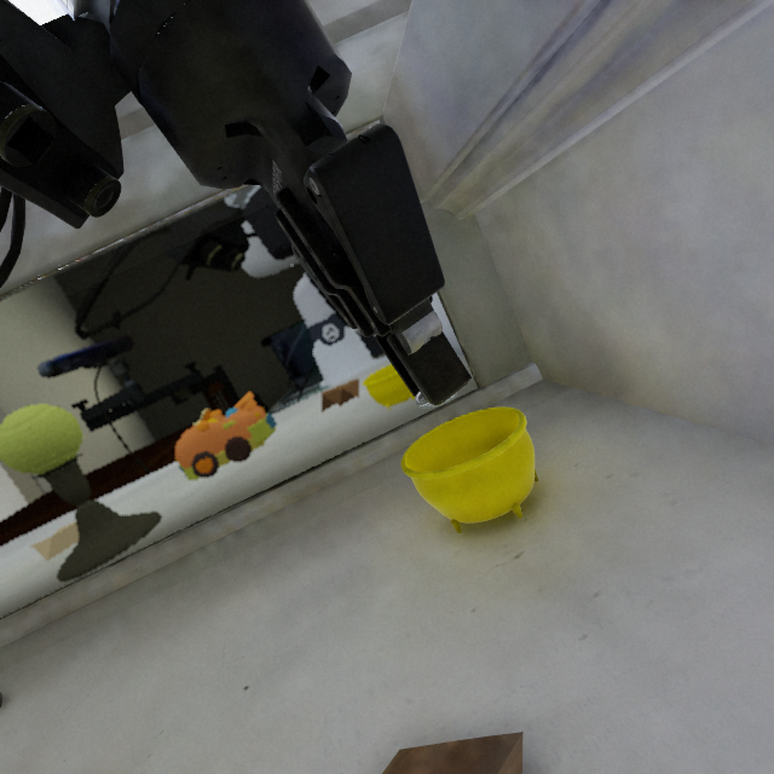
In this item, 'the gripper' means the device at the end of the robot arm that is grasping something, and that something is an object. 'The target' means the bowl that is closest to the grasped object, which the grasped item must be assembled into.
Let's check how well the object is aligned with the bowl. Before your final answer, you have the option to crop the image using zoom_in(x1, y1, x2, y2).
zoom_in(380, 380, 590, 590)
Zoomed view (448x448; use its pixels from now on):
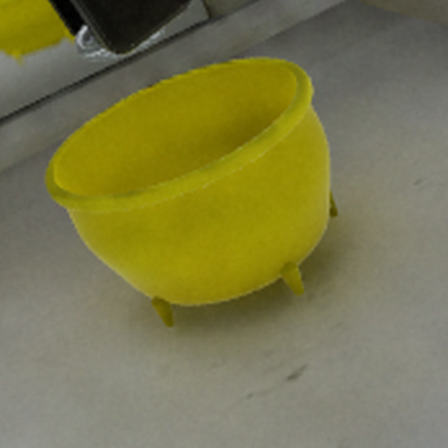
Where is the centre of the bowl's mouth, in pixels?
(171,123)
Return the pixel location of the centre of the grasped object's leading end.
(124,48)
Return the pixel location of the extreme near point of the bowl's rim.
(193,171)
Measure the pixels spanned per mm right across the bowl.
4.7
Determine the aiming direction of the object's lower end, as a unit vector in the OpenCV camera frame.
[0.32, 0.93, 0.18]
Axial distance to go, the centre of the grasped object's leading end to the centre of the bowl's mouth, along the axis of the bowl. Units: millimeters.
16.3 mm
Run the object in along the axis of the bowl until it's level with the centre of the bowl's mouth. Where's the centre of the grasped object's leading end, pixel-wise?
(153,112)
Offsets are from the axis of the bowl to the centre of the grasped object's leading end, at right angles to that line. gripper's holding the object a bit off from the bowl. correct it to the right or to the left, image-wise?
to the right
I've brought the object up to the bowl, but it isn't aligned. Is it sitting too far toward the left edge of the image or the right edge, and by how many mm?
The left edge, 2.5 mm
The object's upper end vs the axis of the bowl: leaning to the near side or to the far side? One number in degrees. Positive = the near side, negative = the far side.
-1
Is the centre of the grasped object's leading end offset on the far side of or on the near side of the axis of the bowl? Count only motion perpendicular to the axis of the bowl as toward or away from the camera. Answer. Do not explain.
Far side
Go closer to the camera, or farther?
Closer.
